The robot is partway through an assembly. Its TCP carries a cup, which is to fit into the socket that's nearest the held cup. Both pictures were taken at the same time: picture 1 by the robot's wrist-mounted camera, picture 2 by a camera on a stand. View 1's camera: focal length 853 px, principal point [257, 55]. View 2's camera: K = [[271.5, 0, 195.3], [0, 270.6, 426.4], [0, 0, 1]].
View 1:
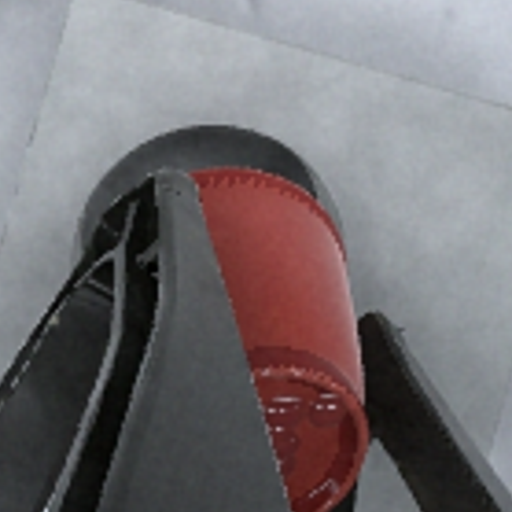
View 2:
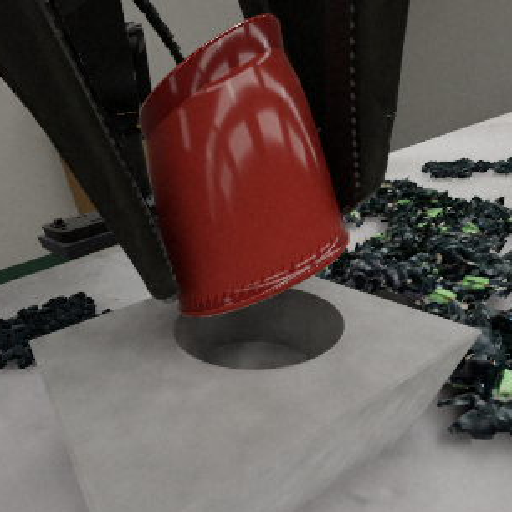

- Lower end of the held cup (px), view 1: [214, 287]
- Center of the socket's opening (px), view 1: [211, 262]
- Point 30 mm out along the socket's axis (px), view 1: [228, 330]
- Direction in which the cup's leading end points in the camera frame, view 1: [-0.21, -0.34, 0.92]
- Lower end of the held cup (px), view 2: [254, 275]
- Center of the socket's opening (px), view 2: [254, 319]
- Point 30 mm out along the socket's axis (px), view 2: [262, 159]
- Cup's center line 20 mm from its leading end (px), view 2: [226, 167]
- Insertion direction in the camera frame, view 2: [0.11, 0.66, 0.74]
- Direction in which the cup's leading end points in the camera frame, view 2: [0.40, 0.71, 0.58]
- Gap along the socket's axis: 10.5 mm
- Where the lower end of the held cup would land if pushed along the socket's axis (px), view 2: [252, 318]
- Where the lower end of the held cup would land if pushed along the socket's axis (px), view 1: [209, 267]
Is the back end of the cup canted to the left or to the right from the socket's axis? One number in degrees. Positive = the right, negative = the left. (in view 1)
1.0
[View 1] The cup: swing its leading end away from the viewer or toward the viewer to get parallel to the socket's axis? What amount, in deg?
19.0° away
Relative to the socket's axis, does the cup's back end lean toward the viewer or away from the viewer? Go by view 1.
Away
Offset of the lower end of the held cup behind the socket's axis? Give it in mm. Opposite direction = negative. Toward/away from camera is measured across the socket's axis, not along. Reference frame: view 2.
0.7
